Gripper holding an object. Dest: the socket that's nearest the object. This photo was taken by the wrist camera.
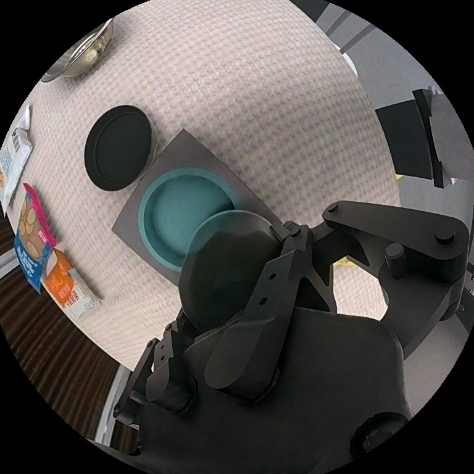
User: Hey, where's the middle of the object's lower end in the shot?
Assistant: x=236, y=256

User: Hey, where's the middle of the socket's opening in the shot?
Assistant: x=188, y=225

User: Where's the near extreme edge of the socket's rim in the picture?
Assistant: x=198, y=175

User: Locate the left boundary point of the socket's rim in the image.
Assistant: x=143, y=214

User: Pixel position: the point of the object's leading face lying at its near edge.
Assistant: x=250, y=211

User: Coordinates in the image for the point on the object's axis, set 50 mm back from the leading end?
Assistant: x=241, y=298

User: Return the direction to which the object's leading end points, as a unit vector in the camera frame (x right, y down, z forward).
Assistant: [-0.06, -0.36, 0.93]

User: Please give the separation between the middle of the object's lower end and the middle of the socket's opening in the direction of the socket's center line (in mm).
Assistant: 3.8 mm

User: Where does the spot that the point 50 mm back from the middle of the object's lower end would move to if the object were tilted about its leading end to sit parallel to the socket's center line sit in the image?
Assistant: x=239, y=297

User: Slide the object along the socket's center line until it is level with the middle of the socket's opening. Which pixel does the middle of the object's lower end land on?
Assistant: x=236, y=254

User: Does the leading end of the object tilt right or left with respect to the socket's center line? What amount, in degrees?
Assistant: Left, 1.2 degrees

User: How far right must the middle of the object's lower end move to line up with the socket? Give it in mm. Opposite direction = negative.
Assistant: -42.8

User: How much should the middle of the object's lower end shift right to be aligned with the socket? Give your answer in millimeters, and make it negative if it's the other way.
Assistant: -42.8

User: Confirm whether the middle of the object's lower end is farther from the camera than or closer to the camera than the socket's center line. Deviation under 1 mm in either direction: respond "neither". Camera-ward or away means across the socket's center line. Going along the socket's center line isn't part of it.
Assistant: Farther

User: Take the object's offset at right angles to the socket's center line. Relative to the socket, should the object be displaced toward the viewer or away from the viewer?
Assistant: Toward the viewer
